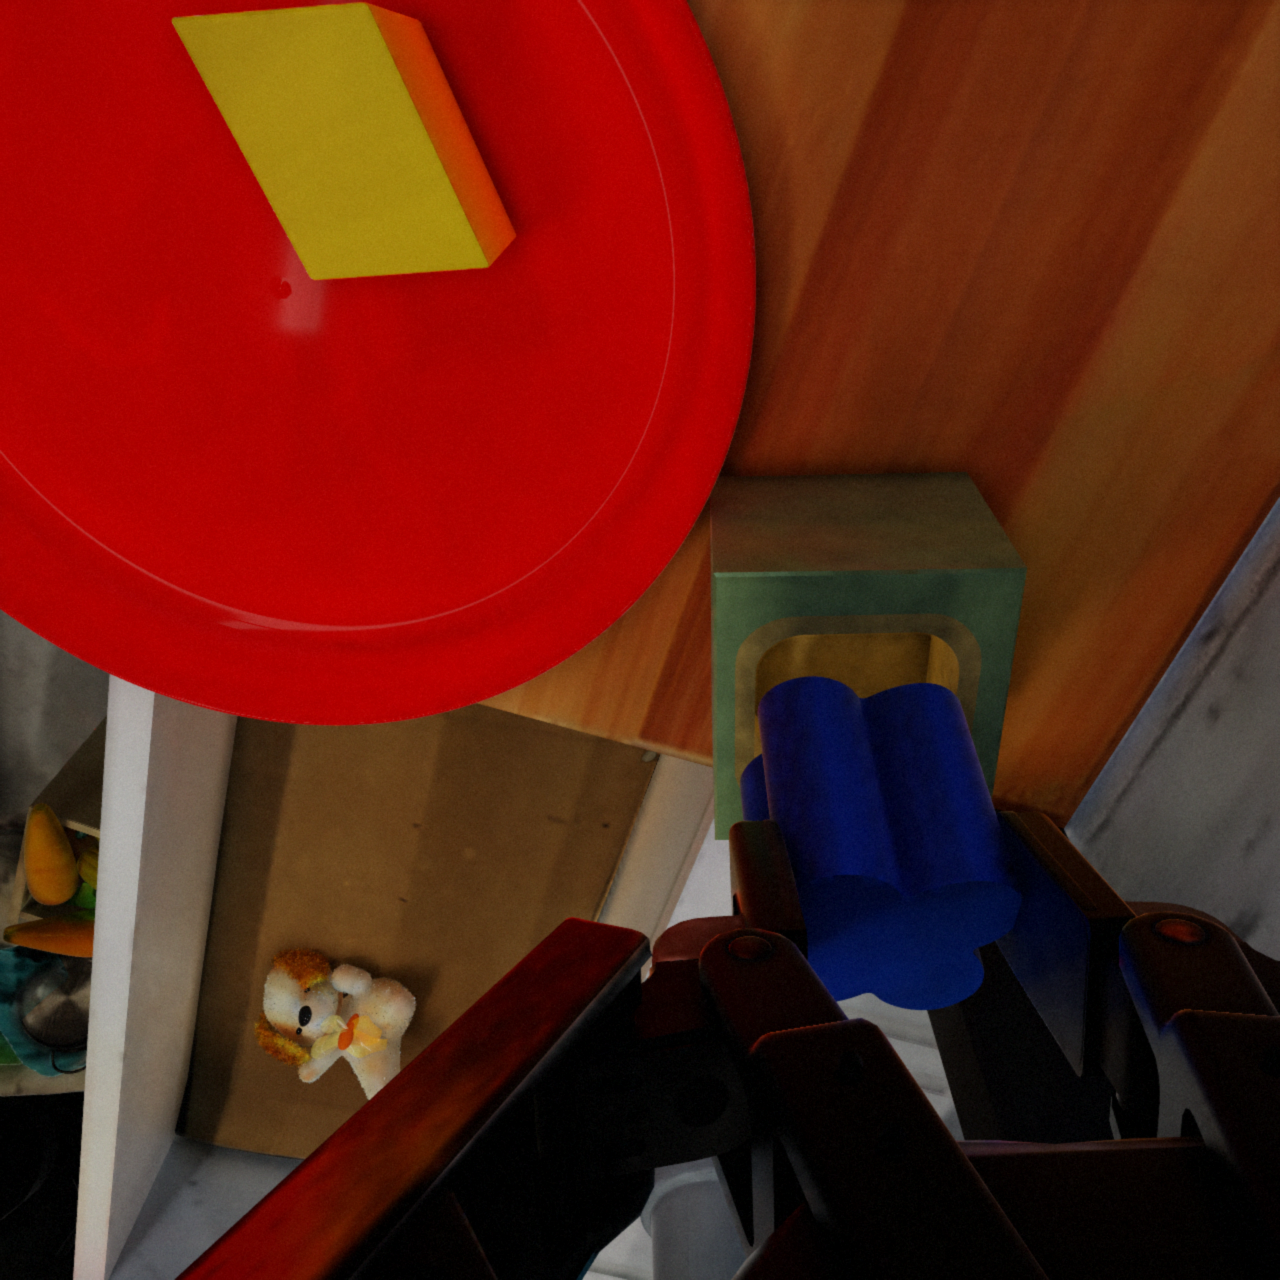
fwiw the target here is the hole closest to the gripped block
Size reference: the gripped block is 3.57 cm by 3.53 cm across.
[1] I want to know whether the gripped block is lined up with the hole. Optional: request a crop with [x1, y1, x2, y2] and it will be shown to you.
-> [650, 570, 1210, 1130]
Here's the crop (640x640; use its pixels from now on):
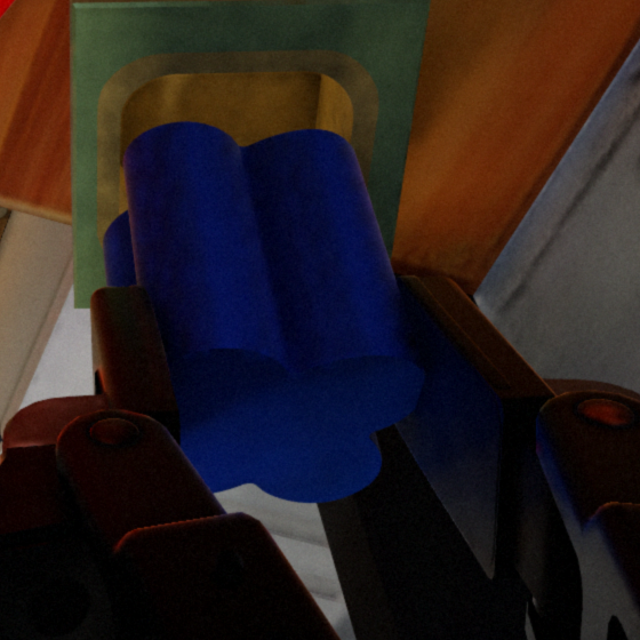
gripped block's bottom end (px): x=225, y=206
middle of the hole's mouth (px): x=232, y=171
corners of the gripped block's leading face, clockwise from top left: x=132, y=115, x=371, y=131, x=305, y=284, x=94, y=272
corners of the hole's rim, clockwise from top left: x=121, y=73, x=359, y=70, x=335, y=261, x=118, y=262
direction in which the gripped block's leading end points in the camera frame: [0.00, -0.67, 0.74]
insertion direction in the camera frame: [0.05, -0.49, 0.87]
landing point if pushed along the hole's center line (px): x=215, y=162
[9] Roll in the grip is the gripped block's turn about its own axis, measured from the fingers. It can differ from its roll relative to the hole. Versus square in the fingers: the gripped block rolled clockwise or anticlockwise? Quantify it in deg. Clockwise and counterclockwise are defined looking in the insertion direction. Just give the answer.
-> 9° clockwise
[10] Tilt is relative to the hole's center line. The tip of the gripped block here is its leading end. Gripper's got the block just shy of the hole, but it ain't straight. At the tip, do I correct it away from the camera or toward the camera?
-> Away
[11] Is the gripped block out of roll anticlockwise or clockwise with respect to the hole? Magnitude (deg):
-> 8° clockwise
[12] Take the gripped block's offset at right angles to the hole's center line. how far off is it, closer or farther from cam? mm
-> closer, 2.5 mm
